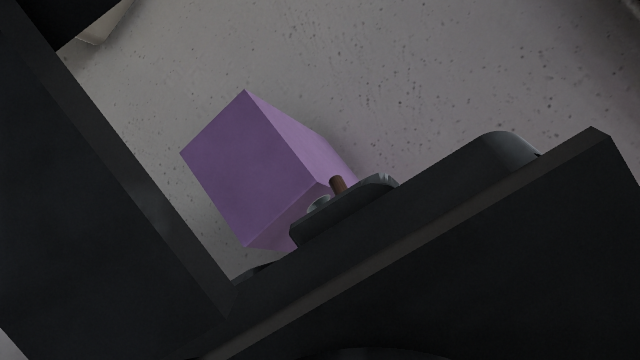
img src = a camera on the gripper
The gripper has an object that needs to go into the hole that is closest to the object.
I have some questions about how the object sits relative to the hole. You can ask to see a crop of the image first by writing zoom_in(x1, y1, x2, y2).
zoom_in(290, 100, 430, 240)
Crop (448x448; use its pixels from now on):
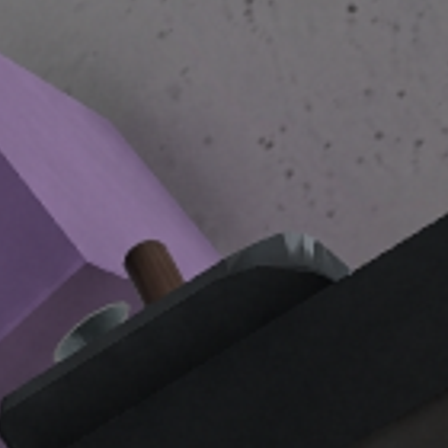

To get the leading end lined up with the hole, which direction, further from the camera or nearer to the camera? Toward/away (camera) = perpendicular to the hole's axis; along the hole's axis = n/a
Further

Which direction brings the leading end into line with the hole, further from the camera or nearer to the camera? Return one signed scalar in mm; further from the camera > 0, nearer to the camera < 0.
16.1

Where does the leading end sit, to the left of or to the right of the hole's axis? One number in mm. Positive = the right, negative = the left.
9.6

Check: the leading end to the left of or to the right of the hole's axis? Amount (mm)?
9.6 mm right

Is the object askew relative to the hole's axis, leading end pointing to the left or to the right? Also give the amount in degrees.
10 degrees right

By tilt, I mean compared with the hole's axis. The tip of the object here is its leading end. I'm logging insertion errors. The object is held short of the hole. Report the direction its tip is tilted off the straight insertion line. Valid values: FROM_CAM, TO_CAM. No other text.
FROM_CAM

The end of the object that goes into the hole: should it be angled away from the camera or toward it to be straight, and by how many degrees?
Toward the camera, 9°

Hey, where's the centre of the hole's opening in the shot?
x=91, y=333

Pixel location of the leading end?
x=141, y=250

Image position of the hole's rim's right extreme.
x=123, y=308

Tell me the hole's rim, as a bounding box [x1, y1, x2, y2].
[59, 306, 124, 359]

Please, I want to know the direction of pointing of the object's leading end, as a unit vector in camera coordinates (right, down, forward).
[-0.39, -0.78, 0.49]

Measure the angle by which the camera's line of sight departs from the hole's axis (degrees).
70

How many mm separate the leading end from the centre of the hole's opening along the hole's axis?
2.1 mm

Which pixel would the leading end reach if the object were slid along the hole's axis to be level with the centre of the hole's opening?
x=129, y=235
